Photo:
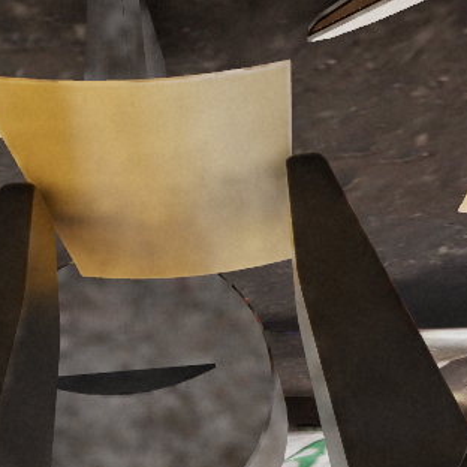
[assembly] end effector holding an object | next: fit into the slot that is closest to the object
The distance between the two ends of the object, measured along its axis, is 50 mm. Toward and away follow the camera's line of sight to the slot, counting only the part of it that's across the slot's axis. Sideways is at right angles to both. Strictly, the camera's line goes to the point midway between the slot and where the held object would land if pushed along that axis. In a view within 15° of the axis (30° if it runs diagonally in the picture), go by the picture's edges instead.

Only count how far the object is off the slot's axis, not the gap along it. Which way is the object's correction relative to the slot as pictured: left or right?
Left
